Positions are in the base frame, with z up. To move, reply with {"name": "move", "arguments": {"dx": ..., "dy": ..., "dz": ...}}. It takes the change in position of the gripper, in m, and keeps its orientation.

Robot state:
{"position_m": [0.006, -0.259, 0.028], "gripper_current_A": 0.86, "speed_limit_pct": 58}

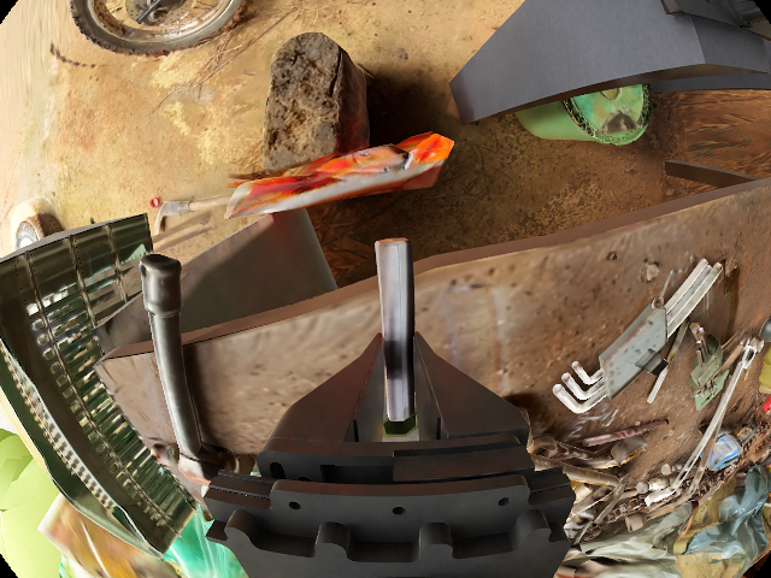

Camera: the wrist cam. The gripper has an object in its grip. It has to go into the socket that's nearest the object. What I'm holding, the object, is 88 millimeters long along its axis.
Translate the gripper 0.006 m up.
{"name": "move", "arguments": {"dx": 0.000, "dy": 0.000, "dz": 0.006}}

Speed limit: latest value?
58%
